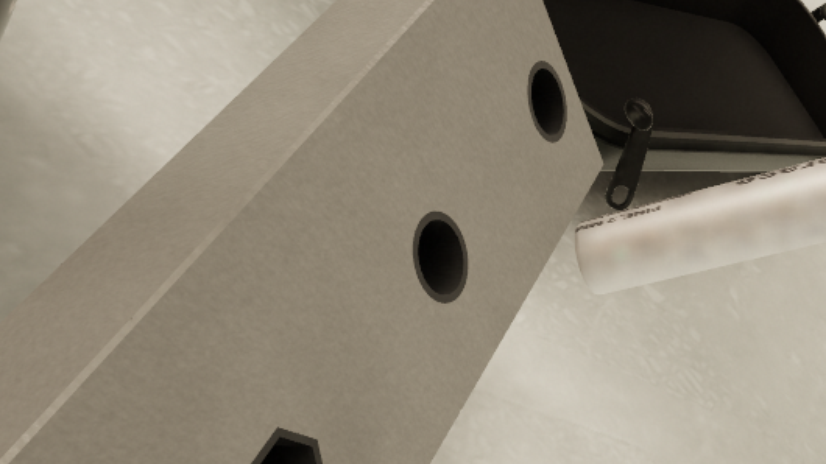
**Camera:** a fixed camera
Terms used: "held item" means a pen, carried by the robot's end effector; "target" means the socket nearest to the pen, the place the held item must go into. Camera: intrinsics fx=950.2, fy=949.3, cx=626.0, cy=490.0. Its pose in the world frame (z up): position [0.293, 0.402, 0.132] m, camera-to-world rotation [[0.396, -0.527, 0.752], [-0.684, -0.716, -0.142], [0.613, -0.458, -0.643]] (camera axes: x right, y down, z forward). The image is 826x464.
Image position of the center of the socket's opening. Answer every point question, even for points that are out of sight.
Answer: [441, 257]
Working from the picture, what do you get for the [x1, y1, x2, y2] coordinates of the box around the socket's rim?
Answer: [418, 219, 463, 294]
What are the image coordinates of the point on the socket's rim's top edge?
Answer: [436, 219]
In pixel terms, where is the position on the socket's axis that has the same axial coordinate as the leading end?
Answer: [584, 245]
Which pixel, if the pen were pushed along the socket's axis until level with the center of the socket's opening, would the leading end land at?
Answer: [444, 270]
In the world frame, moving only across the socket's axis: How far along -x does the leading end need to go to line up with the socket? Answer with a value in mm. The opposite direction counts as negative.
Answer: 0
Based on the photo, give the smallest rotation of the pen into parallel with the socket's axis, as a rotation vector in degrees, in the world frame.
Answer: [5, -11, -8]
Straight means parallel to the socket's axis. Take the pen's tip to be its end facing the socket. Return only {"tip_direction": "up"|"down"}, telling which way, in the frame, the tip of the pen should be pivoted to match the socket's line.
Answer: {"tip_direction": "up"}
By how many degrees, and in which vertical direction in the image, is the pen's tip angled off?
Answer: 9° down
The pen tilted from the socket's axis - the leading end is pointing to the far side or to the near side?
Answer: Near side
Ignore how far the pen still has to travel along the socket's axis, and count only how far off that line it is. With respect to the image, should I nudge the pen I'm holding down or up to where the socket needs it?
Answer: up
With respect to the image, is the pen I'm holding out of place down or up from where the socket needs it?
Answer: down
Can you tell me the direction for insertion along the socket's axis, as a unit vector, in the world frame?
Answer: [0.00, 0.58, -0.82]
